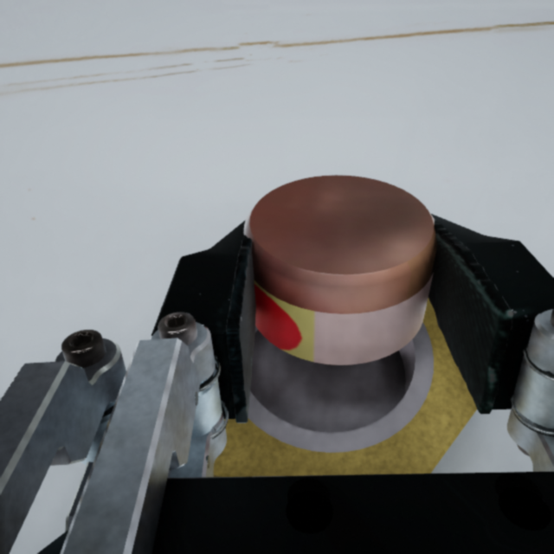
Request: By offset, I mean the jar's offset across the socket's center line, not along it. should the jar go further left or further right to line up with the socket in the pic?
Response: further left
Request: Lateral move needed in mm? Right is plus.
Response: -1.0 mm
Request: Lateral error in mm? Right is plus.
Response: 1.0 mm
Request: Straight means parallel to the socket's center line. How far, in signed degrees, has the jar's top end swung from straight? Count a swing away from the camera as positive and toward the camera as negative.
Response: +12°
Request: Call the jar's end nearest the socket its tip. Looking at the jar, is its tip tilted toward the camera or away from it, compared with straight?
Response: toward
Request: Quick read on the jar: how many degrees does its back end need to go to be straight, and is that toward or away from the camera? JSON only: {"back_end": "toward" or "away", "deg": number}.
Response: {"back_end": "toward", "deg": 12}
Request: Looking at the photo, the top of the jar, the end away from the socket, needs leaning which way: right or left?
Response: right
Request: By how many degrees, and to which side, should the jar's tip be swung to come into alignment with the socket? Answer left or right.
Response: 3 degrees, left
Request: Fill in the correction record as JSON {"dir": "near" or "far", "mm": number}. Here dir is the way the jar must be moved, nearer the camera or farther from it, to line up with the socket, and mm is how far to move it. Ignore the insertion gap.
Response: {"dir": "near", "mm": 9.1}
